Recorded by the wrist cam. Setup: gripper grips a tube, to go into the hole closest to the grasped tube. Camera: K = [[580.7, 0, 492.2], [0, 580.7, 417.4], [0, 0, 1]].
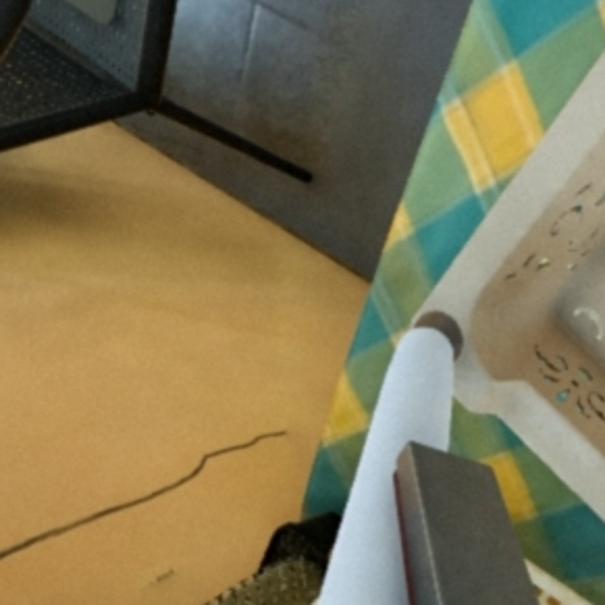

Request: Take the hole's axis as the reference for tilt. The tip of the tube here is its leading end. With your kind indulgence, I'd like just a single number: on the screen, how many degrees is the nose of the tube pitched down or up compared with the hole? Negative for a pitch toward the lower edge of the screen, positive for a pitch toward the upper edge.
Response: +23°
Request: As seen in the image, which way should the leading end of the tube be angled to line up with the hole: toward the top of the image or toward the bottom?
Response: bottom
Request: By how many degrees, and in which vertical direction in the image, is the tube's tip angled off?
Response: 23° up
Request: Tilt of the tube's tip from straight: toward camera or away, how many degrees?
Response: Away, 16°
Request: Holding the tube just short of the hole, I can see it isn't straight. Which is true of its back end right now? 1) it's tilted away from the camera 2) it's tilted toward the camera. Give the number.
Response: 2
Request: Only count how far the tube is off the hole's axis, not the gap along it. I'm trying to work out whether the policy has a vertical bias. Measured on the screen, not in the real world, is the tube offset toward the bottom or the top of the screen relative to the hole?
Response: Bottom
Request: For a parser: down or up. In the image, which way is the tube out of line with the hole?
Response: down
